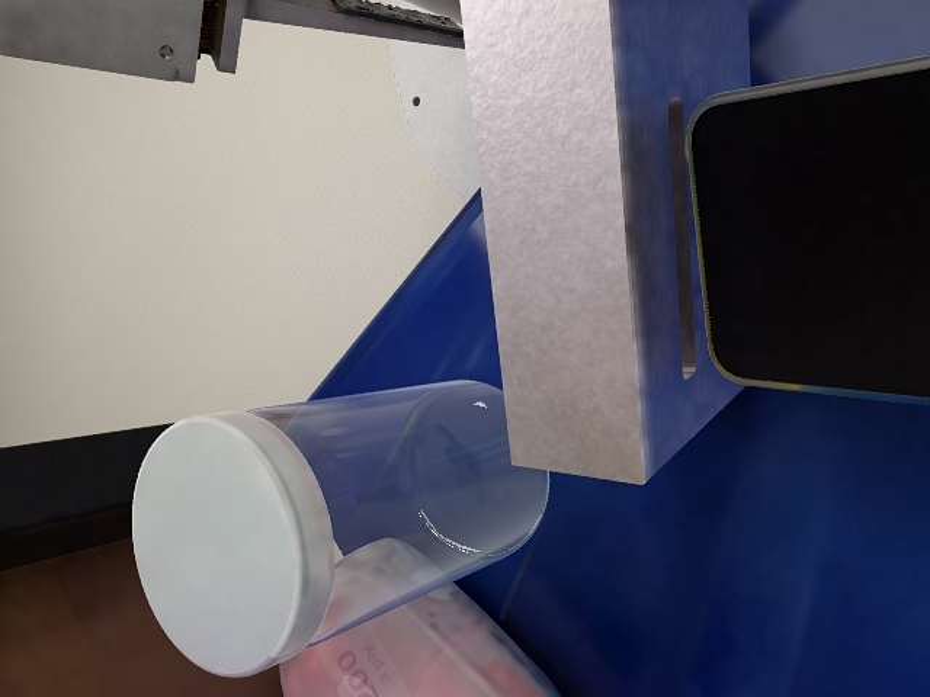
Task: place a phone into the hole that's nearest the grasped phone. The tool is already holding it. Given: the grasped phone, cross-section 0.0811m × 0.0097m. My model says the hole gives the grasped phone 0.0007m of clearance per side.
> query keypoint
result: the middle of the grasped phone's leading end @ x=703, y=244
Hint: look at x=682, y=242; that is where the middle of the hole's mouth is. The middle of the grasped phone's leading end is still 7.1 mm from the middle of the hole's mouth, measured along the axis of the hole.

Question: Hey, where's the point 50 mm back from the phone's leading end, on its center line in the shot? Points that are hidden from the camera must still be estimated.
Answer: x=880, y=238
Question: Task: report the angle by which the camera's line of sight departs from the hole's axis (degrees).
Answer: 69 degrees
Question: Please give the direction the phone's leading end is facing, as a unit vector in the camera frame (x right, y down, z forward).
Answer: [-0.64, -0.07, 0.76]
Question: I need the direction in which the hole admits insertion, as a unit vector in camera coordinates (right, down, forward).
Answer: [-0.81, -0.05, 0.58]
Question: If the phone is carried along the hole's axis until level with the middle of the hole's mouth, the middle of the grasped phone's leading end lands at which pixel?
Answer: x=679, y=244
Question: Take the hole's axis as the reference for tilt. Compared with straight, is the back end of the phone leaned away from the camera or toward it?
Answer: Toward the camera
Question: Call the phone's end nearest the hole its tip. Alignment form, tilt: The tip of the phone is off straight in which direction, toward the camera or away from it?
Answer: The tip is off straight by 14° away from the camera.
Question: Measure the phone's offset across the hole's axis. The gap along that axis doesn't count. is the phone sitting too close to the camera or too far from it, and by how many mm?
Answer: too close to the camera, 2.2 mm
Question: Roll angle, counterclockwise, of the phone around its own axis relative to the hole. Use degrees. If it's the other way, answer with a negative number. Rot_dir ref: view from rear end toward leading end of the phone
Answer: 1
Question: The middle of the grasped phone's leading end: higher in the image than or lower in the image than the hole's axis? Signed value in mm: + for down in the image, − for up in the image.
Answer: 0.5
